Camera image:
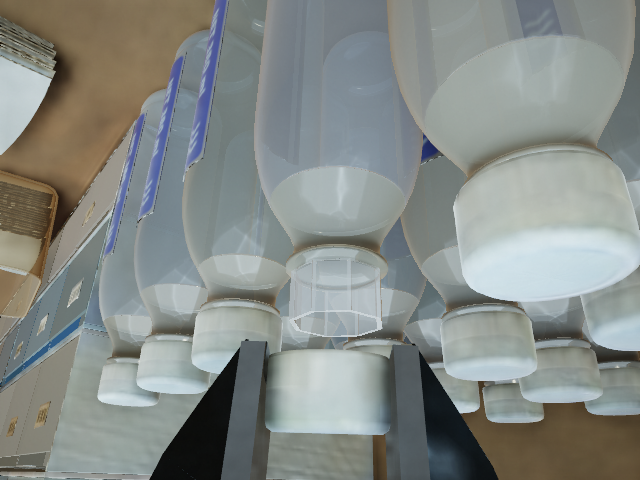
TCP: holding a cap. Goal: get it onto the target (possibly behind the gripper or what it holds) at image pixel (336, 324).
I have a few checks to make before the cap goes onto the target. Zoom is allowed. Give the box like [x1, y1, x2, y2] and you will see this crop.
[220, 250, 450, 480]
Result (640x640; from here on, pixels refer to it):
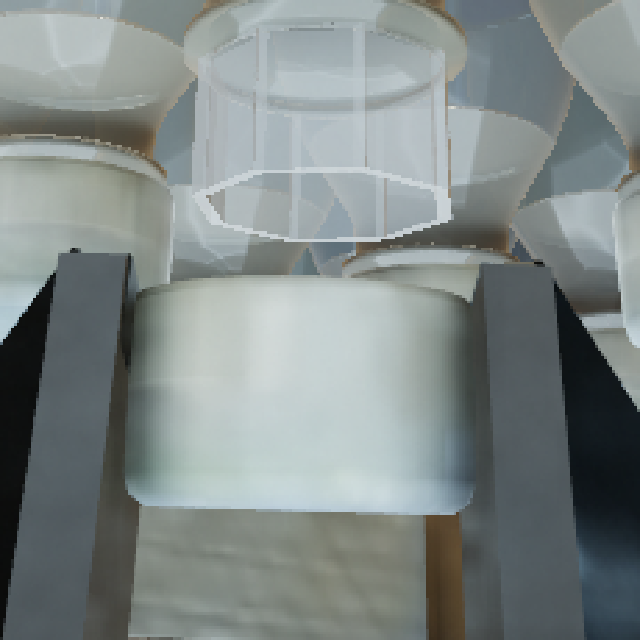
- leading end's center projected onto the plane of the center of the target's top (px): (304, 199)
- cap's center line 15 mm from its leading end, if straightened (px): (299, 471)
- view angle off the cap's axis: 82 degrees
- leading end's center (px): (302, 303)
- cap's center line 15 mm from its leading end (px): (299, 472)
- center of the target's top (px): (323, 207)
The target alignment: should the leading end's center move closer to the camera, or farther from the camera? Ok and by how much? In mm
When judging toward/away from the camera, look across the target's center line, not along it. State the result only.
farther, 2.7 mm
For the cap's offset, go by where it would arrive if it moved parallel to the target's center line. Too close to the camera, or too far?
Too close.
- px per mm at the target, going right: 10.0
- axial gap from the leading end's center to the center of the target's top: 10.2 mm
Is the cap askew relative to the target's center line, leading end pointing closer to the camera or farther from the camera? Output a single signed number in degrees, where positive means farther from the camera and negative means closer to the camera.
-5
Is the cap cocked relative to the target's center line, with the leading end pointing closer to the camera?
yes
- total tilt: 5 degrees
